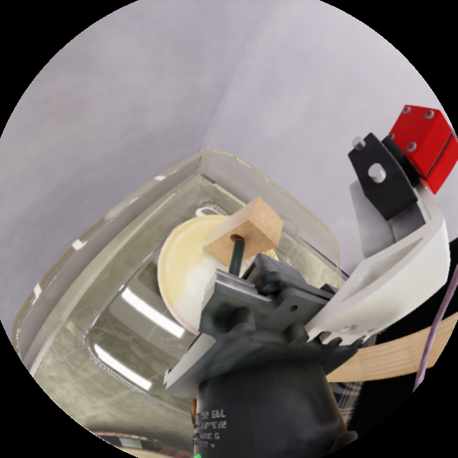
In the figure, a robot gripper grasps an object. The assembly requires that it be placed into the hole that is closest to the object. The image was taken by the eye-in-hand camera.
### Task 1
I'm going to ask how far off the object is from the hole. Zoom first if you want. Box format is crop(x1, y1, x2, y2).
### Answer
crop(190, 210, 290, 310)
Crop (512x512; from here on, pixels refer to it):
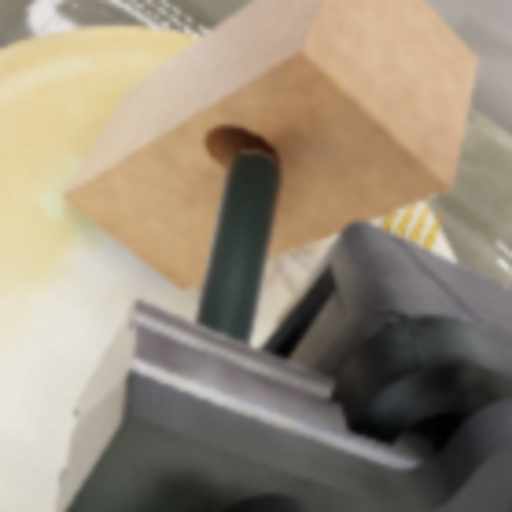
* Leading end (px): (257, 160)
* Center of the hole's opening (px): (242, 152)
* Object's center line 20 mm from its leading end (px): (243, 229)
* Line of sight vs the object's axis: 48.5°
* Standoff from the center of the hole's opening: 2.3 mm
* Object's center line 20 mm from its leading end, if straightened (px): (228, 227)
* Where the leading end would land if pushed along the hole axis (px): (260, 153)
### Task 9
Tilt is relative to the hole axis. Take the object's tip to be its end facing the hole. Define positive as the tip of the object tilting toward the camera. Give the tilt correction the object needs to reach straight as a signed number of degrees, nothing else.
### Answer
3.9
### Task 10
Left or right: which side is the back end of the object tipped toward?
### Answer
Right
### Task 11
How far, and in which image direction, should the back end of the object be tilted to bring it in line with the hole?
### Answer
9.3° to the left
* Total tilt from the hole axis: 10.1°
